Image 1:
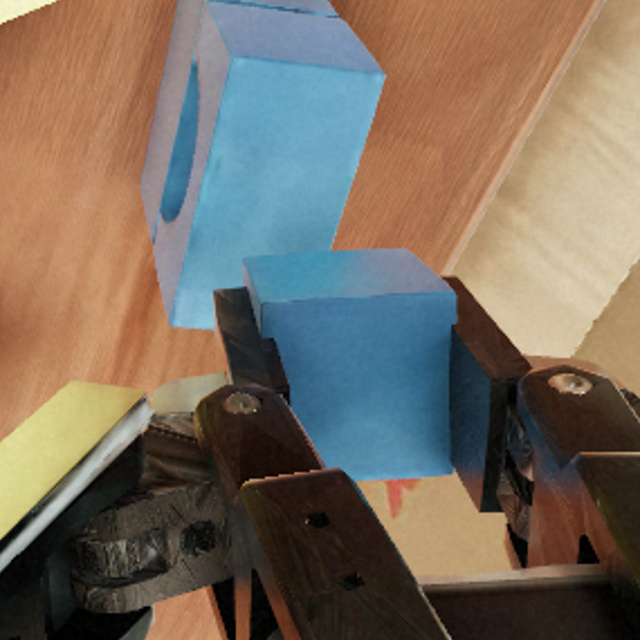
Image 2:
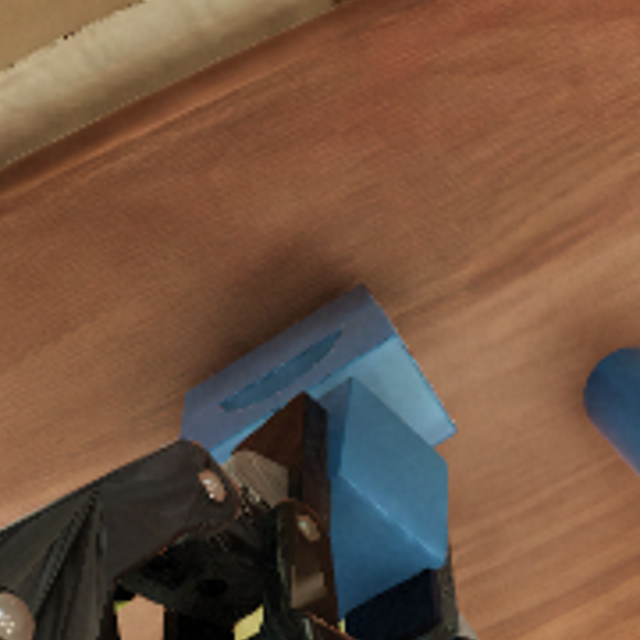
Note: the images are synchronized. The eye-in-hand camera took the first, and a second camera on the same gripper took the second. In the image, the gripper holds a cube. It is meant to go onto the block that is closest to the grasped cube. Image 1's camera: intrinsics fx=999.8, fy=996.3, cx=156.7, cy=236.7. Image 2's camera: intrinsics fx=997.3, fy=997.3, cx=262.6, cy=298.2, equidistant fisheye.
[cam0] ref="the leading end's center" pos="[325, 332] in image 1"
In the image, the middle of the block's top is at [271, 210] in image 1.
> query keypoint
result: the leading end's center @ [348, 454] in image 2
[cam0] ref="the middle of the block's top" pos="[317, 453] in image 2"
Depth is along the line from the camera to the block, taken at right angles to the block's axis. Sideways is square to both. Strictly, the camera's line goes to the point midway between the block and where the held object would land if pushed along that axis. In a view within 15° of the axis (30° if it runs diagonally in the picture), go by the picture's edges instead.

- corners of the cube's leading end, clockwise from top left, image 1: [240, 255], [407, 246], [407, 405], [246, 414]
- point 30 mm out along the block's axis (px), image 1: [309, 301]
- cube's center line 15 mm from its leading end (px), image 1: [342, 360]
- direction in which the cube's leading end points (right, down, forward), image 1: [-0.02, -0.22, 0.98]
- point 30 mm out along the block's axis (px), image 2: [329, 510]
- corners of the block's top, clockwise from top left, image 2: [173, 471], [396, 332], [460, 433], [243, 563]
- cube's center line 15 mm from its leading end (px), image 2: [341, 505]
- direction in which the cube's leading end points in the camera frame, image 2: [0.16, -0.52, 0.84]
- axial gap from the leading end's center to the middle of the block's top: 25.7 mm
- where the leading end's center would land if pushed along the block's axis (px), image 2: [336, 410]
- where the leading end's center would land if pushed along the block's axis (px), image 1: [291, 252]

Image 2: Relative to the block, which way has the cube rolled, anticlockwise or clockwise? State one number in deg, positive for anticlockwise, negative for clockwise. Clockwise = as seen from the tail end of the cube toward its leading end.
12

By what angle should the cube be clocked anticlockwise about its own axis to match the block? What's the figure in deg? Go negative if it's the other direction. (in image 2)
-12

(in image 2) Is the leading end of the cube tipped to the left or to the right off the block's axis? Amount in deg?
15° right

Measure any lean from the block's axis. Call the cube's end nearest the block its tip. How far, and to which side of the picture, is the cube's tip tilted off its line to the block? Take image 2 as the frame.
15° to the right

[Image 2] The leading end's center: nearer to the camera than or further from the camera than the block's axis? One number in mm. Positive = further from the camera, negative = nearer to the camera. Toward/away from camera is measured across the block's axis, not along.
-9.2

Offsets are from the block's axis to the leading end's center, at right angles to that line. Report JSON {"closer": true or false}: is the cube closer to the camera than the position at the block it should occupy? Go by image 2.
{"closer": true}

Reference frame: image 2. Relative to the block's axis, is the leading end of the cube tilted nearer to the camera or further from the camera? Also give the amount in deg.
15° nearer

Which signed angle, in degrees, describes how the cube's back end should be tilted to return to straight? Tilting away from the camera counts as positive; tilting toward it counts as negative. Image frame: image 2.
-15°

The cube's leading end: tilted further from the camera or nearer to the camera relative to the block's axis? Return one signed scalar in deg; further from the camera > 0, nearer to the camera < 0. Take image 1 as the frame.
21

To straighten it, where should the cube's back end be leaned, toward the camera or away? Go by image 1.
It should be leaned away from the camera.
